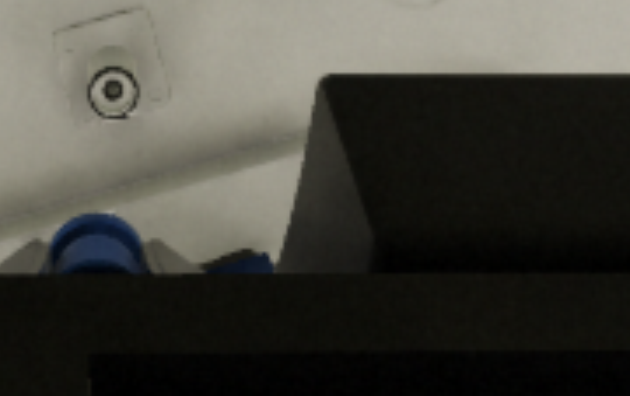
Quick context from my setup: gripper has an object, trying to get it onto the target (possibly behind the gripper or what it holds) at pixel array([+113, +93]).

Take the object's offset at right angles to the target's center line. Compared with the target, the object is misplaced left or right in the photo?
Left

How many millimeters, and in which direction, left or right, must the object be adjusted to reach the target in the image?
3.5 mm, right

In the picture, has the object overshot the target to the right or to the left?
It has overshot to the left.

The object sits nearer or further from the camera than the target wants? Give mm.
Further, 17.3 mm.
